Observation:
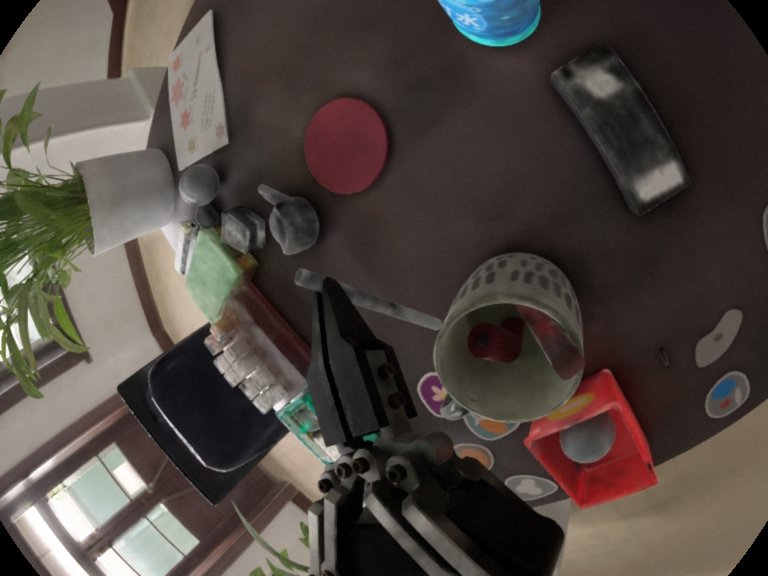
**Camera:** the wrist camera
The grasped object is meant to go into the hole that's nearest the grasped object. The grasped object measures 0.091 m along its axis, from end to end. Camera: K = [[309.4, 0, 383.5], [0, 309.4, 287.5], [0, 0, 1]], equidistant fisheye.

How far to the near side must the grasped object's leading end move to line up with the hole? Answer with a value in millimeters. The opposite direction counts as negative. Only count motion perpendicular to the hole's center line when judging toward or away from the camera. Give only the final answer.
10
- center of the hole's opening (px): (483, 340)
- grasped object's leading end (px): (437, 324)
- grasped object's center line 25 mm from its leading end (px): (410, 315)
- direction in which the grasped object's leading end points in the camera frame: [0.68, 0.28, 0.67]
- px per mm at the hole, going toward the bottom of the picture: 1.5
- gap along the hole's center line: 40 mm
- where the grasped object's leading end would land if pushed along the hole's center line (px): (471, 335)
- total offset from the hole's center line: 10 mm
